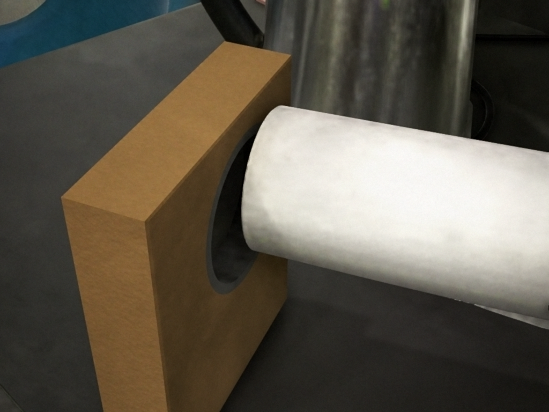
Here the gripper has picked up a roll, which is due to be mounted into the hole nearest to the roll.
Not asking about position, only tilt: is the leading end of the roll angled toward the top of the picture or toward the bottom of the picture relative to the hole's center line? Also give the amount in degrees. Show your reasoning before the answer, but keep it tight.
Leading end at (268, 178)
50 mm back along its center line: (378, 200)
If it were straight, that would be at (376, 206)
The difference has a component of 6.4 px toward the top of the picture
At about 2.36 px/mm, that's 6.4 / 2.36 = 2.7 mm
Its rear end leans asin(2.7 / 50) = 3° that way, so its leading end points toward the bottom of the picture
Answer: down, 3°
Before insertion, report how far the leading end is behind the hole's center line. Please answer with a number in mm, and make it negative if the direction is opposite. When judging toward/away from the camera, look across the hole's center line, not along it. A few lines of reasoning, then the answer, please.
Leading end at (268, 178), hole at (246, 208)
Gap along the axis ≈ 7.4 mm
Pushed straight in, it lands at (252, 174)
Its miss has a component of 2.5 px toward the viewer
Scale that way ≈ 0.76 px/mm
Offset = 2.5 / 0.76 = 3.3 mm
Answer: -3.3
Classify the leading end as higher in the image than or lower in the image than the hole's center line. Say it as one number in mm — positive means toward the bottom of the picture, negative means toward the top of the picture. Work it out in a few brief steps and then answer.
Leading end at (268, 178), hole at (246, 208)
Gap along the axis ≈ 7.4 mm
Pushed straight in, it lands at (252, 174)
Its miss has a component of 34.9 px toward the top of the picture
Scale that way ≈ 2.24 px/mm
Offset = 34.9 / 2.24 = 15.6 mm
Answer: -15.6
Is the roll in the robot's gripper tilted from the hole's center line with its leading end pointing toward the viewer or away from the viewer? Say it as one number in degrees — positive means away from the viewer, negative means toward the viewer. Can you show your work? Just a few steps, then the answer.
If it were straight, the roll would be seen about 71° from end-on
It's seen about 73° from end-on
Its rear end leans 73 - 71 = 2° away from the viewer, so its leading end points toward the viewer
Answer: -2
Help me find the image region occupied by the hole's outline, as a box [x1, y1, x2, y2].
[211, 132, 276, 283]
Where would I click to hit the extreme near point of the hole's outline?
(217, 202)
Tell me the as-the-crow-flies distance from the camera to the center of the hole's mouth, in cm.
36.6 cm
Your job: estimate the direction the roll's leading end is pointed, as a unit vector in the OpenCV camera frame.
[-0.94, -0.20, 0.28]
